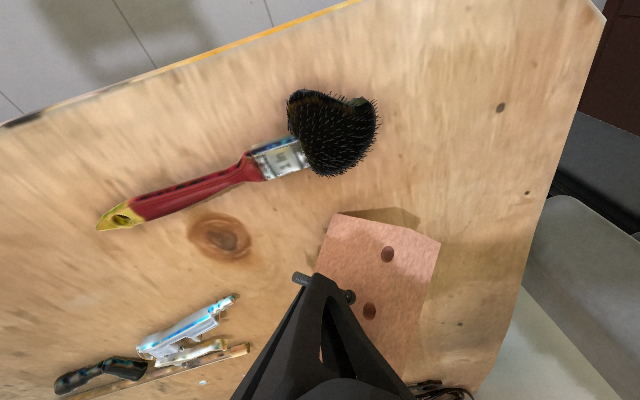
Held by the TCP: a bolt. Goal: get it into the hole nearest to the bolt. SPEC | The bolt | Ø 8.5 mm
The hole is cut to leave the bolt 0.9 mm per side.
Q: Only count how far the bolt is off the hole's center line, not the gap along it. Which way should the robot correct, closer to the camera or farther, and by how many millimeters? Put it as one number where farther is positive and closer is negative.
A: -3 mm

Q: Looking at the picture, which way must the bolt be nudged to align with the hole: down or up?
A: Down

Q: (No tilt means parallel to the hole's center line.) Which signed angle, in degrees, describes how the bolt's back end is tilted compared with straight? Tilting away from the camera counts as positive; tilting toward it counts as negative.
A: +2°

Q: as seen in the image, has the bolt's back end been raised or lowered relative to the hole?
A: it's been raised.

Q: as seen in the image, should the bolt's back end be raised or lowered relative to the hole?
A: it should be lowered.
